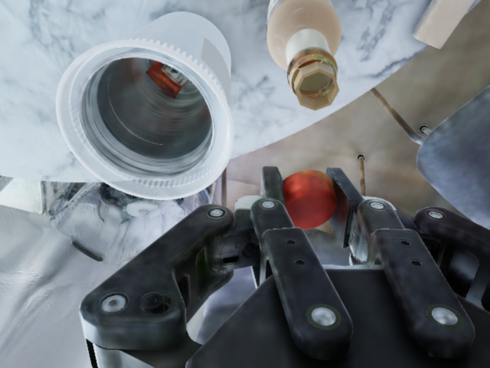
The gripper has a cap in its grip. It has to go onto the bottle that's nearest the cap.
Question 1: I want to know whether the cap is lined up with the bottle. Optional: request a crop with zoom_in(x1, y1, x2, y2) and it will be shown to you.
zoom_in(230, 10, 480, 260)
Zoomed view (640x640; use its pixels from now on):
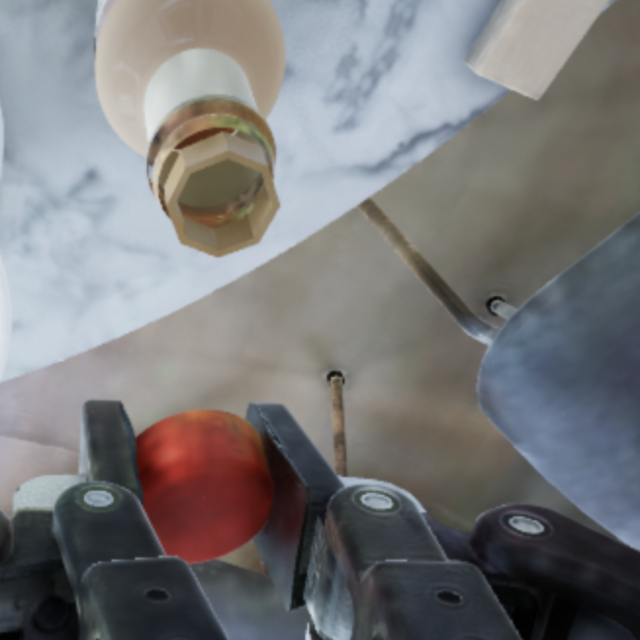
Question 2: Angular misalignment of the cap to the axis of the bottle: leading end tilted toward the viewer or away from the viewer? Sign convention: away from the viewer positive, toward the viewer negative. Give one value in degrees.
-1.7
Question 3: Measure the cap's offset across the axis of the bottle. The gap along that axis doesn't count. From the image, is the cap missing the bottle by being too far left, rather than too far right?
Yes
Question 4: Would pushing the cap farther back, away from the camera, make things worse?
Yes
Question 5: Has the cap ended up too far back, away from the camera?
Yes
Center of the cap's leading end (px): [190, 464]
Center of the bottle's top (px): [223, 206]
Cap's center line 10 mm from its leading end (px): [200, 502]
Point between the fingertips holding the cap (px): [178, 448]
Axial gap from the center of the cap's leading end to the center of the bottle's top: 3.84 cm
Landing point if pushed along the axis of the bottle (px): [177, 347]
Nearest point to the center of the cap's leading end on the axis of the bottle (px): [247, 309]
